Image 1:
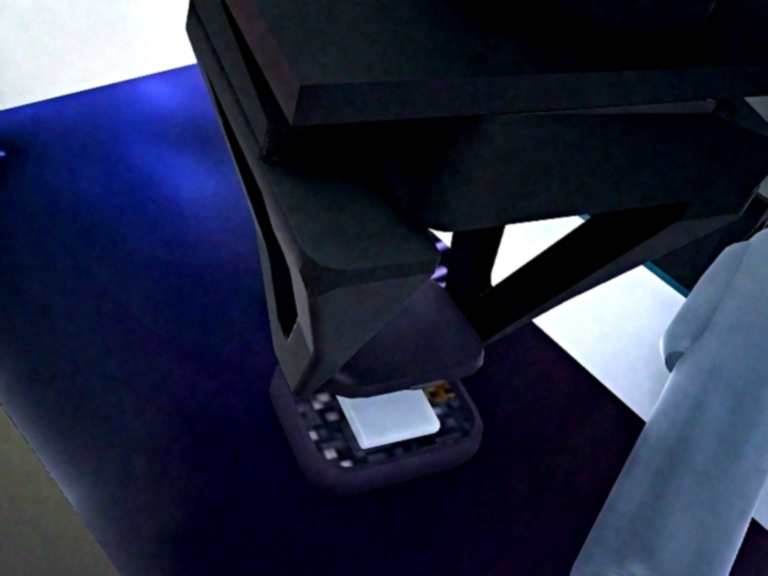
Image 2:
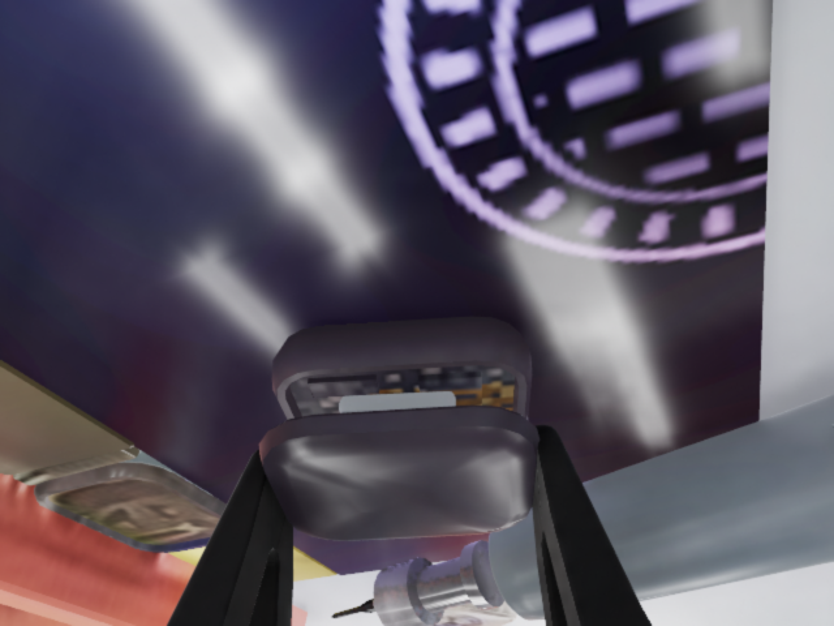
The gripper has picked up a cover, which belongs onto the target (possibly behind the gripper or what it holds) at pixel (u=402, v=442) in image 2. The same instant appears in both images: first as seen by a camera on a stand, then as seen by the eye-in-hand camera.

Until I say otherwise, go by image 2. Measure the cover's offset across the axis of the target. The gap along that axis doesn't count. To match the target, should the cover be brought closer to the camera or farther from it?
Farther

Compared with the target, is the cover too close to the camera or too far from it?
Too close

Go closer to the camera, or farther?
Farther.

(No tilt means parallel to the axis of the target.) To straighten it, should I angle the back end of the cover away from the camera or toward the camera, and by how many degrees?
Away from the camera, 5.3 degrees

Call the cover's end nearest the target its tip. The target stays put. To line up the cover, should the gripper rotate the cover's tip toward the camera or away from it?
Rotate the tip 5.3° toward the camera.

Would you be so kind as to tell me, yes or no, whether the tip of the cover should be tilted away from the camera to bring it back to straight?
No
